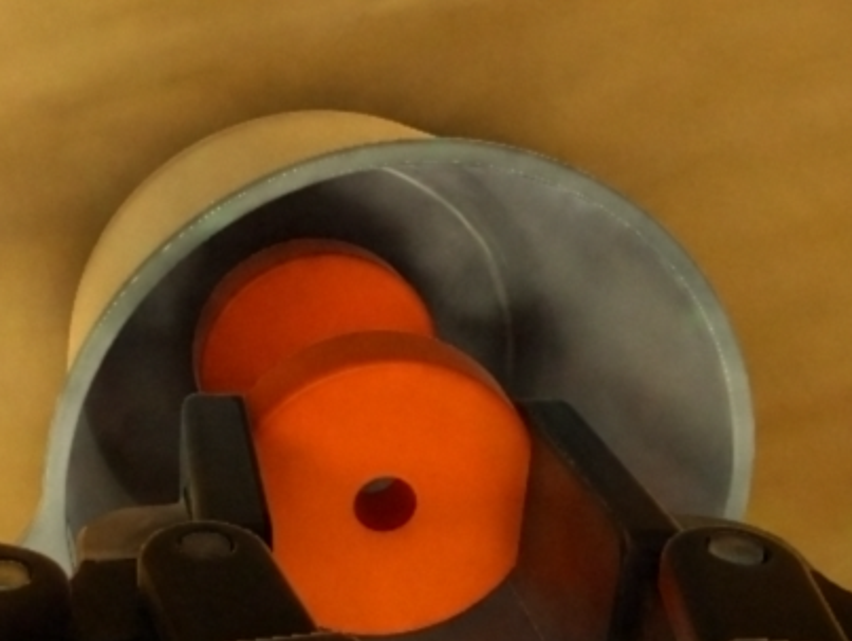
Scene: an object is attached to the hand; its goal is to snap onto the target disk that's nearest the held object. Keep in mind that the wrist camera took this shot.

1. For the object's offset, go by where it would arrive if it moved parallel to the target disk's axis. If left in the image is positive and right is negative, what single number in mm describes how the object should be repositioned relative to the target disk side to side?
-3.2 mm
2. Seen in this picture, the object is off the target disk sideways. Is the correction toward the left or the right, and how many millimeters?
Toward the right, 3.2 mm
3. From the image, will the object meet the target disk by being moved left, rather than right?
No
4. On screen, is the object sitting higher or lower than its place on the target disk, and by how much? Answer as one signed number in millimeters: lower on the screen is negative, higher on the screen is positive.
+2.3 mm
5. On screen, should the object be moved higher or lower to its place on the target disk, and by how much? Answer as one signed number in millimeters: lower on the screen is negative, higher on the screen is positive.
-2.3 mm
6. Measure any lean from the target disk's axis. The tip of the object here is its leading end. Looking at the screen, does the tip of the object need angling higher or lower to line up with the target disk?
Lower
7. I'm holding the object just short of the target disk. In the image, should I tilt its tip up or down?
Down
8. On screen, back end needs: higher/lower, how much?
Higher, 4°
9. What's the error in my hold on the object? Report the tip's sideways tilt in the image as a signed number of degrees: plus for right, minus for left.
4°
